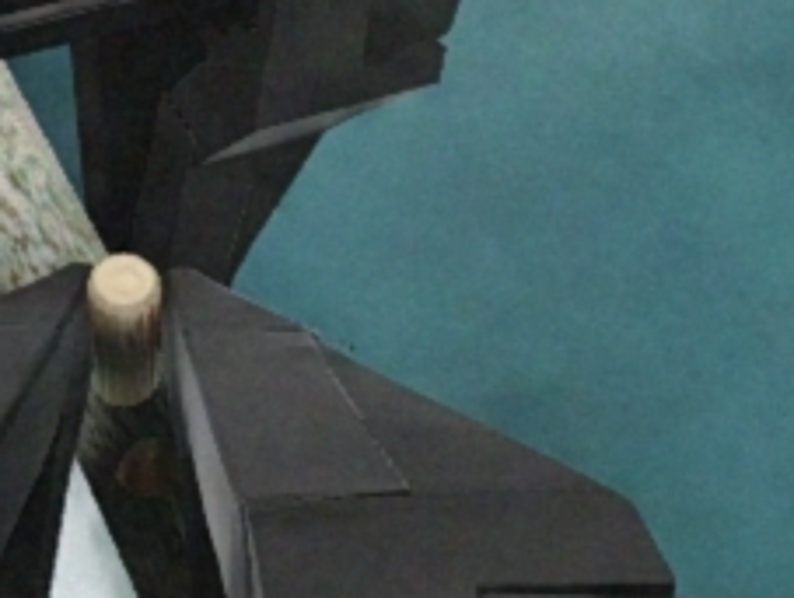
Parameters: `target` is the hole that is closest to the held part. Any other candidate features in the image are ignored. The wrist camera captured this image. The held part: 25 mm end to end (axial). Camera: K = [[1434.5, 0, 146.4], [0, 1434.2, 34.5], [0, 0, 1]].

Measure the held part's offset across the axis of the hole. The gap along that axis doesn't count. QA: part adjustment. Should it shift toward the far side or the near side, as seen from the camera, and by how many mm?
Near side, 10 mm
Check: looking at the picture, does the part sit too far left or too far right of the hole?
Too far left
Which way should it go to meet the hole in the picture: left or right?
Right
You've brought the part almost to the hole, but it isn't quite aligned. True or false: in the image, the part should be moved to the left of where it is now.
False
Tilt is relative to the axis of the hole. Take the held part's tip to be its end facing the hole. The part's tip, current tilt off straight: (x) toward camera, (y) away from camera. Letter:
y
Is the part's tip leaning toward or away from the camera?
It's leaning away from the camera.
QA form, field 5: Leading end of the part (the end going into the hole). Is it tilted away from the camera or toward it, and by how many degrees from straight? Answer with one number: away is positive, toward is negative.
13.6°
